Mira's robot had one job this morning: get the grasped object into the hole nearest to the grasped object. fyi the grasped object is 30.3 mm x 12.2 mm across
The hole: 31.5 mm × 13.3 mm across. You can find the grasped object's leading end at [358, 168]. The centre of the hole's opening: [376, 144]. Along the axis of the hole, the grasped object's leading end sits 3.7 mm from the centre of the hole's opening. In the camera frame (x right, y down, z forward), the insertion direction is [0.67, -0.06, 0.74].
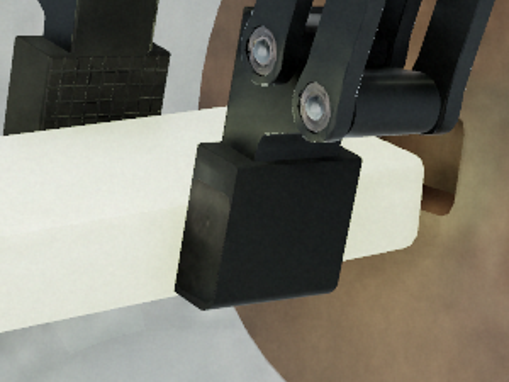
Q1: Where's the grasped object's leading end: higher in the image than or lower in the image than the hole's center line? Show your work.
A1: Leading end at [358, 168], hole at [376, 144]
Gap along the axis ≈ 3.7 mm
Pushed straight in, it lands at [378, 168]
Its miss has a component of 24.3 px toward the bottom of the picture
Scale that way ≈ 7.56 px/mm
Offset = 24.3 / 7.56 = 3.2 mm
Answer: lower
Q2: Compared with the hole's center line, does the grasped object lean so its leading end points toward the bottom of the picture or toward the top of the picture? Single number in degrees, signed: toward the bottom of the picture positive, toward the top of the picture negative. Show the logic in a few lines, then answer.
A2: Leading end at [358, 168]
30 mm back along its center line: [166, 201]
If it were straight, that would be at [173, 170]
The difference has a component of 31.4 px toward the bottom of the picture
At about 8.33 px/mm, that's 31.4 / 8.33 = 3.8 mm
Its back end leans asin(3.8 / 30) = 7° that way, so its leading end points toward the top of the picture
Answer: -7
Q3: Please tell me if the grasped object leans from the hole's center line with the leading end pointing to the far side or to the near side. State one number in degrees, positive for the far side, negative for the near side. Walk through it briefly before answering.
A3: If it were straight, the grasped object would be seen about 47° from end-on
It's seen about 52° from end-on
Its back end leans 52 - 47 = 5° to the far side, so its leading end points to the near side
Answer: -5
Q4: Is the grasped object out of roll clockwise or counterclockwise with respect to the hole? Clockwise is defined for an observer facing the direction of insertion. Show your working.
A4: Across its leading end, its midline runs from [354, 210] to [362, 125]
Matched to the hole, that would run from [357, 211] to [359, 124]
So it's rolled about 5° clockwise
Answer: clockwise
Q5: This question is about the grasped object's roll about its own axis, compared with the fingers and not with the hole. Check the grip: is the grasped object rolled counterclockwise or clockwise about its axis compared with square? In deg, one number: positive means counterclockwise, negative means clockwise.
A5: 3
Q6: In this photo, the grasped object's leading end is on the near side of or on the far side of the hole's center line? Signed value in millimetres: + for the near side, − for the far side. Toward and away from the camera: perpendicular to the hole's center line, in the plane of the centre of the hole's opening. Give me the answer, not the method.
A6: 0.5
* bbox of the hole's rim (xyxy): [293, 73, 466, 220]
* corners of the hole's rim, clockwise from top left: [305, 73], [466, 117], [452, 220], [293, 168]
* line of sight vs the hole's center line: 47°
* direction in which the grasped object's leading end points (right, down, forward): [0.71, -0.18, 0.68]
